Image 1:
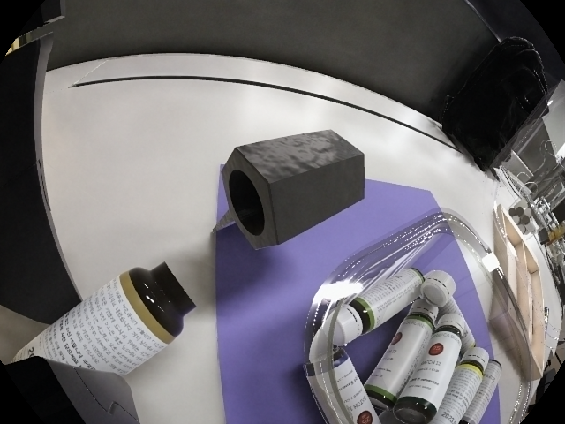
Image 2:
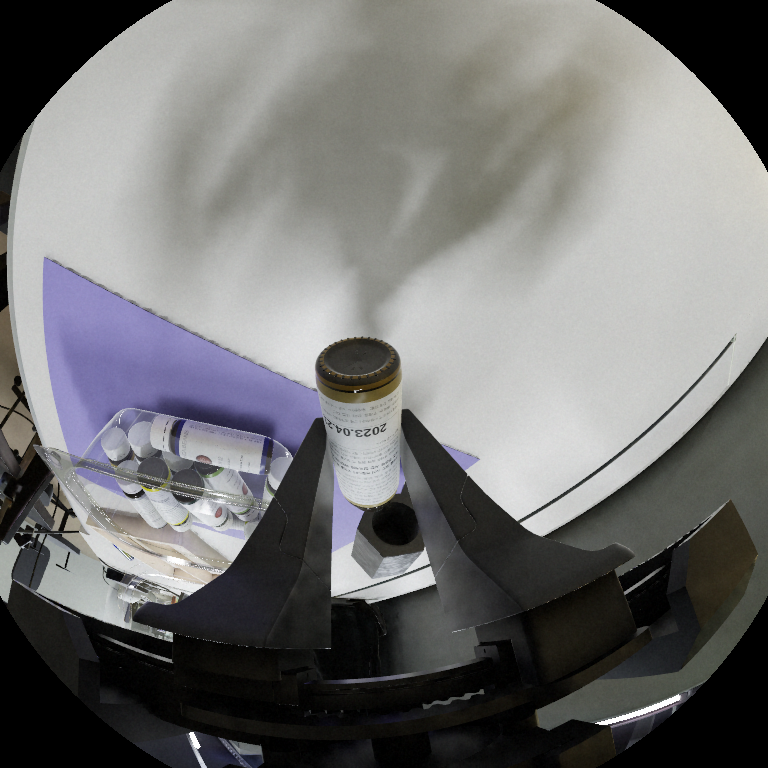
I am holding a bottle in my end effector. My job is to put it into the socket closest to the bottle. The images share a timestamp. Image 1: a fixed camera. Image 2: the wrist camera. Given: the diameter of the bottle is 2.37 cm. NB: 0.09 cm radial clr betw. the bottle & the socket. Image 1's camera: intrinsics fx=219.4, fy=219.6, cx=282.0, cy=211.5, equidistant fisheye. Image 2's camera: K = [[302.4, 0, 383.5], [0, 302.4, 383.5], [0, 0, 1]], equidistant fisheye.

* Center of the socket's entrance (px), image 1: (244, 203)
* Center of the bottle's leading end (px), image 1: (180, 284)
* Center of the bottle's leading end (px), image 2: (370, 495)
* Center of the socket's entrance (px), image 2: (396, 523)
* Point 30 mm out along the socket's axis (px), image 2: (408, 496)
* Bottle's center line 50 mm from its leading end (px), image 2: (361, 410)
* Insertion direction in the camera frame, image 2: [-0.15, 0.75, 0.64]
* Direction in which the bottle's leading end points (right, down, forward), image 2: [0.02, 0.78, 0.62]
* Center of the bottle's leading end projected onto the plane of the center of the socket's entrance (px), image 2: (363, 524)
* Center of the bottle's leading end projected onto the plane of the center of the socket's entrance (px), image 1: (270, 240)
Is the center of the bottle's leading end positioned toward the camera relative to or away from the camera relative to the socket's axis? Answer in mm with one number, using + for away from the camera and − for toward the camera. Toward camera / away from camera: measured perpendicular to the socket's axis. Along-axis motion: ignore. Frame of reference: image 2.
-7.2
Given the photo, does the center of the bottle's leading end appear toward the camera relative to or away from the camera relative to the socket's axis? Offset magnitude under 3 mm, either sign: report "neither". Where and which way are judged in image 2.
Toward
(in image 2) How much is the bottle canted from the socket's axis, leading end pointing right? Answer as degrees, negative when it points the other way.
10
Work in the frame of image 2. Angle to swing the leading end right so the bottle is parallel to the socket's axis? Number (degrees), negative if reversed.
-10
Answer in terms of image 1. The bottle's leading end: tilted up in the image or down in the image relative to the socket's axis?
Up
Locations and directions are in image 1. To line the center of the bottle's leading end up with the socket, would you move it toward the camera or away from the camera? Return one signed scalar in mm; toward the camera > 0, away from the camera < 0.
-7.7
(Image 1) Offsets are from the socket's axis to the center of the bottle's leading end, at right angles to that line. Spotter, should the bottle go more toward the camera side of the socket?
No
